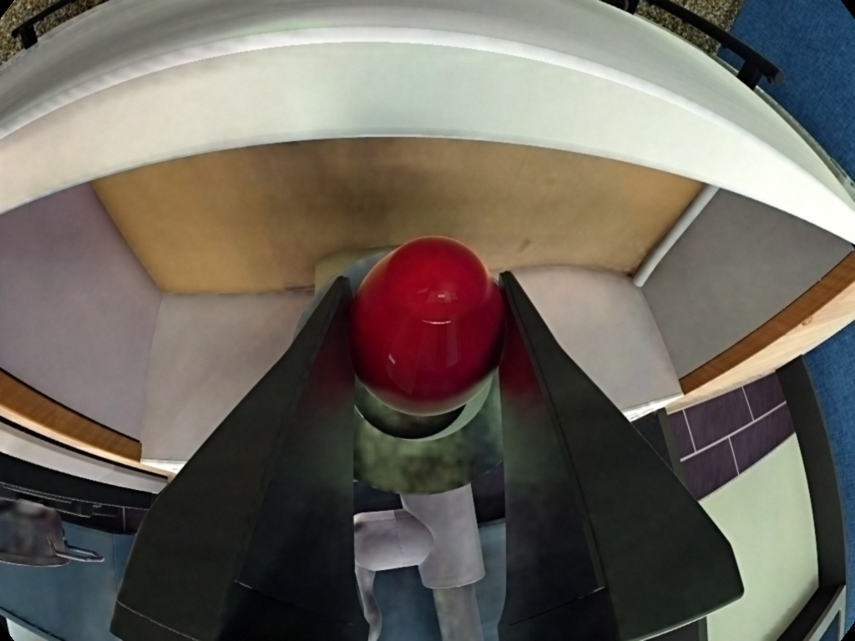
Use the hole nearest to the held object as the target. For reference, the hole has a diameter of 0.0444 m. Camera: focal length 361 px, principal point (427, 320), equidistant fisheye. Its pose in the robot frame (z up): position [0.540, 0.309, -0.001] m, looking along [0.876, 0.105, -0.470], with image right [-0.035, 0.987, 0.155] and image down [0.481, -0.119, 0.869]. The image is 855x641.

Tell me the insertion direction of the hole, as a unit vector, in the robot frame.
[0.98, -0.07, -0.20]
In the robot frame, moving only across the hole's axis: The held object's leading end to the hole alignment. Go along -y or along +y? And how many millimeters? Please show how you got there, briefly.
Move right ≈ -0.6 mm, along [0.09, 0.99, 0.13]
Move down in the image ≈ 4.3 mm, along [0.19, -0.15, 0.97]
y: -0.6 × 0.99 + 4.3 × -0.15 = -1.2 mm
Answer: 1.2 mm -y
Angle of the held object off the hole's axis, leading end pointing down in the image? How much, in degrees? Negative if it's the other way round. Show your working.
Leading end at (423, 345)
30 mm back along its center line: (433, 295)
If it were straight, that would be at (441, 309)
The difference has a component of 14.2 px up in the image
At about 4.68 px/mm, that's 14.2 / 4.68 = 3.0 mm
Its rear end leans asin(3.0 / 30) = 6° that way, so its leading end points down in the image
Answer: +6
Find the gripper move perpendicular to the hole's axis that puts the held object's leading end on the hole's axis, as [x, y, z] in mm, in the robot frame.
[0.8, -1.2, 4.0]
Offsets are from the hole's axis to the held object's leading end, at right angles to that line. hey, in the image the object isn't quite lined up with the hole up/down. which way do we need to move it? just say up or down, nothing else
down
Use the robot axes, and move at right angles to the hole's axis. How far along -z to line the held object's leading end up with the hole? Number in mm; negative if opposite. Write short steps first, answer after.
Move right ≈ -0.6 mm, along [0.09, 0.99, 0.13]
Move down in the image ≈ 4.3 mm, along [0.19, -0.15, 0.97]
z: -0.6 × 0.13 + 4.3 × 0.97 = 4.1 mm
Answer: -4.1
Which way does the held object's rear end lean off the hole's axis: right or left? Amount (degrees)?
3 degrees left
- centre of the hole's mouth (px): (419, 363)
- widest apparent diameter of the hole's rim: 152 px
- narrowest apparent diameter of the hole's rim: 147 px
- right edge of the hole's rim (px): (493, 364)
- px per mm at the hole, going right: 3.5
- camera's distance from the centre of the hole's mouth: 10.4 cm
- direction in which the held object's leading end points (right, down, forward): [-0.08, 0.40, 0.91]
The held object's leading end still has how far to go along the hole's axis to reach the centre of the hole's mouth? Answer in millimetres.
Unclear when looking along the axis: probably 3 to 15 mm. A side view would settle it.
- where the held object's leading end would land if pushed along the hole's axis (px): (421, 349)
